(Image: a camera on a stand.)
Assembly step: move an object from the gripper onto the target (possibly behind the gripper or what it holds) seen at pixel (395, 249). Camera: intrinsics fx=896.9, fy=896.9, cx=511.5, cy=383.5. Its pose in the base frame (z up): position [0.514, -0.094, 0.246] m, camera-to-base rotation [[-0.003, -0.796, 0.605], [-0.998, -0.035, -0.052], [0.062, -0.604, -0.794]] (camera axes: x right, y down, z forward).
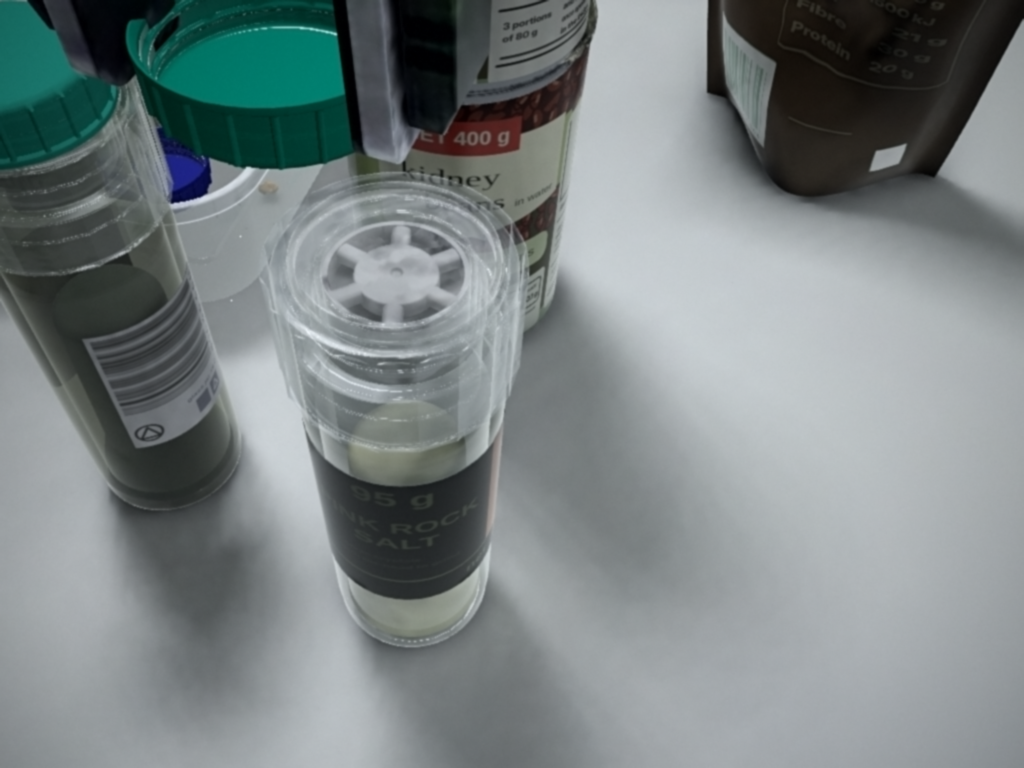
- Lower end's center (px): (282, 95)
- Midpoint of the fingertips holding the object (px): (271, 80)
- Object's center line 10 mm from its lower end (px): (274, 36)
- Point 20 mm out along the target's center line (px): (390, 156)
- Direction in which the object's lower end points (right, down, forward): [-0.08, 0.62, 0.78]
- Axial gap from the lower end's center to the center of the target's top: 25 mm
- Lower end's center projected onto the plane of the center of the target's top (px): (302, 218)
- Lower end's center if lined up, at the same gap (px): (388, 128)
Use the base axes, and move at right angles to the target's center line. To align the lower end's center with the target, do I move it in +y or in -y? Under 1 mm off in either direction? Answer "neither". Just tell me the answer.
-y
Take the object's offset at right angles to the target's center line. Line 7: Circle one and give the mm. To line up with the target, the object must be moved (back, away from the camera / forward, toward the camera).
Forward, toward the camera, 10 mm
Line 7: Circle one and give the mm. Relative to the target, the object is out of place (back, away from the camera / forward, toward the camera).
Back, away from the camera, 10 mm
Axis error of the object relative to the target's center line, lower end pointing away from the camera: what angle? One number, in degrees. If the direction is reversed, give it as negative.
-0.8
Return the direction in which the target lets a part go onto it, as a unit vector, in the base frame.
[0.00, 0.00, -1.00]
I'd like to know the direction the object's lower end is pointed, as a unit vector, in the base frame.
[-0.02, 0.02, -1.00]
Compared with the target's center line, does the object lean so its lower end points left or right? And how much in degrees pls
Left, 1.2°
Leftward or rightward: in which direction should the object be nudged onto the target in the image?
Rightward
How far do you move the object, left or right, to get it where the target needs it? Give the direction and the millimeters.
15 mm right
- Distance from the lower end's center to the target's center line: 18 mm
